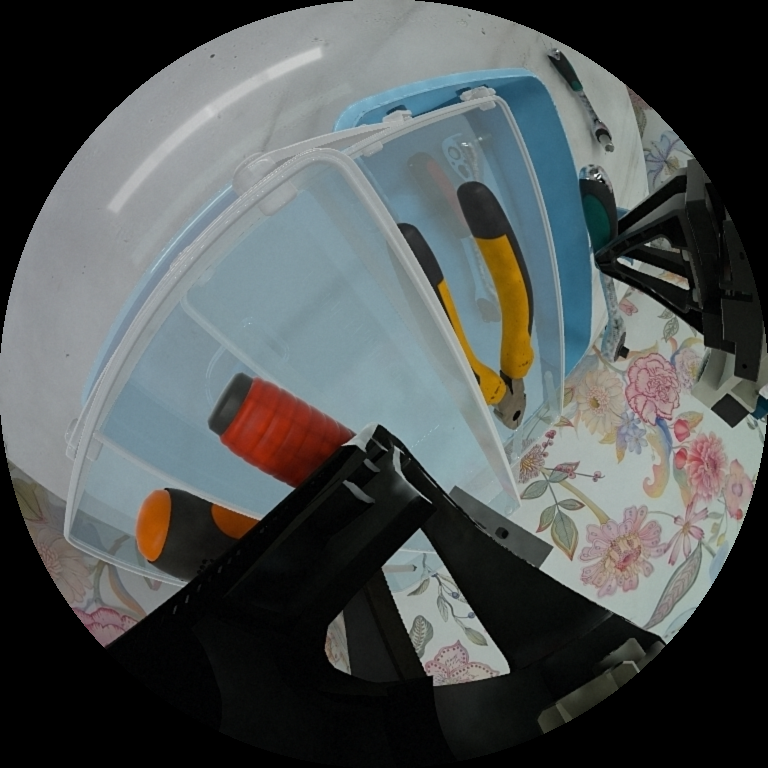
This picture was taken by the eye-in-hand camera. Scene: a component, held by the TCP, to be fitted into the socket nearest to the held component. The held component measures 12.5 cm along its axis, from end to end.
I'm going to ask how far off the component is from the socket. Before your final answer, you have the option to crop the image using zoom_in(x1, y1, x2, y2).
zoom_in(430, 480, 530, 580)
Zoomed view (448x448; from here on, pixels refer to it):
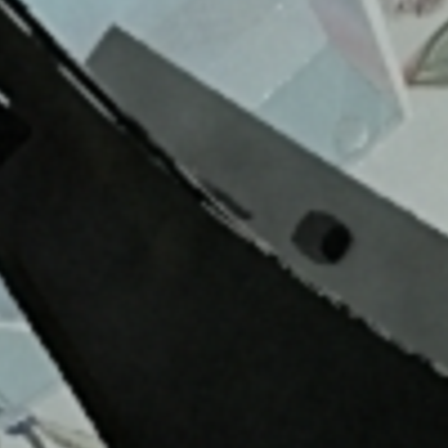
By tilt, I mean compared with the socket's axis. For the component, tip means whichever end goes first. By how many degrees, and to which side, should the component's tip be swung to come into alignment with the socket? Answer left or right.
9 degrees, left
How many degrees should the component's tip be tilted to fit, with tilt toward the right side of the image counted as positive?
-9°
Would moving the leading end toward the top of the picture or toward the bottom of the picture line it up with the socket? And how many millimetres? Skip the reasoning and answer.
5 mm down
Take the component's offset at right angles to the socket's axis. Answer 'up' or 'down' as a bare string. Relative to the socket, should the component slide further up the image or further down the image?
down
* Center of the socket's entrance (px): (321, 238)
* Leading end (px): (240, 208)
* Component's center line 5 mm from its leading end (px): (224, 202)
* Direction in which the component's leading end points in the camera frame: [0.65, 0.54, 0.53]
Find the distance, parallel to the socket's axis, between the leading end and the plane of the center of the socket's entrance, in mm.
Unclear from nearly end-on: roughly 0 to 8 mm. A side view would help.
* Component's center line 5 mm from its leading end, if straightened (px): (231, 204)
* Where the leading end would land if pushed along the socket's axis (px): (249, 211)
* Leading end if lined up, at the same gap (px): (315, 236)
